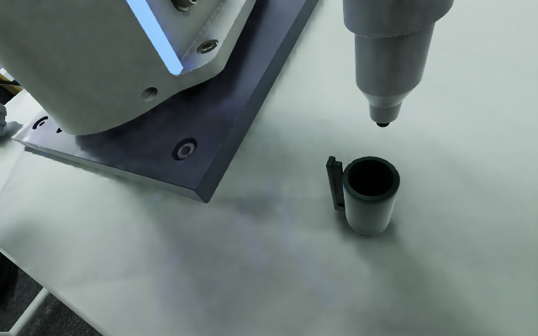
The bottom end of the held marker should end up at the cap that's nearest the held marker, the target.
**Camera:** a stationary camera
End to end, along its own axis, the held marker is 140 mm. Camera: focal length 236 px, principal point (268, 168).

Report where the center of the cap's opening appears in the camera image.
(370, 177)

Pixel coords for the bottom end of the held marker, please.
(382, 124)

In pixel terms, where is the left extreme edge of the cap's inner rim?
(347, 175)

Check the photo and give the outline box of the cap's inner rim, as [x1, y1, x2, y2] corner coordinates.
[347, 159, 393, 196]

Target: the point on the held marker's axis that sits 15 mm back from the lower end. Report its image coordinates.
(387, 79)

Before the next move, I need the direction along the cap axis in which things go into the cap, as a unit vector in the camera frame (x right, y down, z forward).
[0.31, 0.55, 0.78]

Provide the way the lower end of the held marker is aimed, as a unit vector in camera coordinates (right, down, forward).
[0.30, 0.56, 0.77]

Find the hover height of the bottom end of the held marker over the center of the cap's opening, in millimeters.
17

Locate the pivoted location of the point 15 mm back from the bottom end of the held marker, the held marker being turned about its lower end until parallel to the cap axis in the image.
(387, 80)

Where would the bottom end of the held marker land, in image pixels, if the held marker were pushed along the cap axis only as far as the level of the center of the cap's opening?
(379, 160)

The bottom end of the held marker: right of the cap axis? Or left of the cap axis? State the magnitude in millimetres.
2 mm right

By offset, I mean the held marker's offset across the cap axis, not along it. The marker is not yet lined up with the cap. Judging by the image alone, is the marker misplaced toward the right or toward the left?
Toward the right

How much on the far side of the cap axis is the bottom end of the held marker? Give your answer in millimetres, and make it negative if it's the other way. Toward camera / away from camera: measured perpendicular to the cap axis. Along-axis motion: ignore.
+7

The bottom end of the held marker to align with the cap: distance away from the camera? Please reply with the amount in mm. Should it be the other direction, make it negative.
-7
